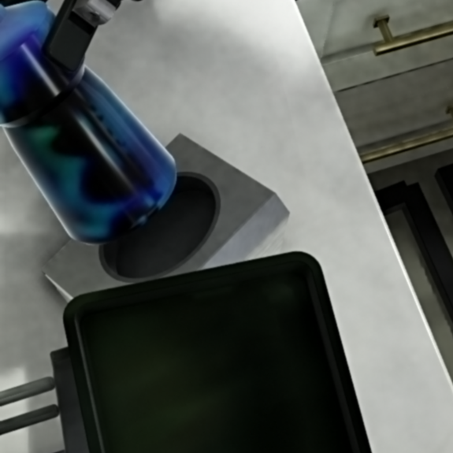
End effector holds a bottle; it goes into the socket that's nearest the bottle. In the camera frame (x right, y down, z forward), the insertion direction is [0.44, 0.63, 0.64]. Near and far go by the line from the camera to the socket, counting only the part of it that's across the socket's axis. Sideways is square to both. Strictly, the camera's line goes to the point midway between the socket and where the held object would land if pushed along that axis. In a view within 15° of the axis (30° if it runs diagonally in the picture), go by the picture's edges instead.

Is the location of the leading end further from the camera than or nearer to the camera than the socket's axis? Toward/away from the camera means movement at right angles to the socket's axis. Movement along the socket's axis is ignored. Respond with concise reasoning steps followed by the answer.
Leading end at [126, 202], socket at [158, 226]
Gap along the axis ≈ 21.9 mm
Pushed straight in, it lands at [145, 226]
Its miss has a component of 8.0 px further from the camera
Scale that way ≈ 1.09 px/mm
Offset = 8.0 / 1.09 = 7.3 mm
=> further
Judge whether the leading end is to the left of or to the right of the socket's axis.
left
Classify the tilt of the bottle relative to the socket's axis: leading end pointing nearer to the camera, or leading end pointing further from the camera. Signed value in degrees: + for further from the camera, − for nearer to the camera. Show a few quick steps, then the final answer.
Leading end at [126, 202]
50 mm back along its center line: [76, 137]
If it were straight, that would be at [79, 145]
The difference has a component of 9.2 px further from the camera
At about 1.04 px/mm, that's 9.2 / 1.04 = 8.8 mm
Its back end leans asin(8.8 / 50) = 10° that way, so its leading end points nearer to the camera
=> -10
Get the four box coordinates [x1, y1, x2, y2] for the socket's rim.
[103, 175, 215, 278]
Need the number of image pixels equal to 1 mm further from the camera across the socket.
1.1
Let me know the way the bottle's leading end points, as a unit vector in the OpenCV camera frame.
[0.49, 0.72, 0.50]
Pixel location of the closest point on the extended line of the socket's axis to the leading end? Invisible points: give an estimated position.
[139, 202]
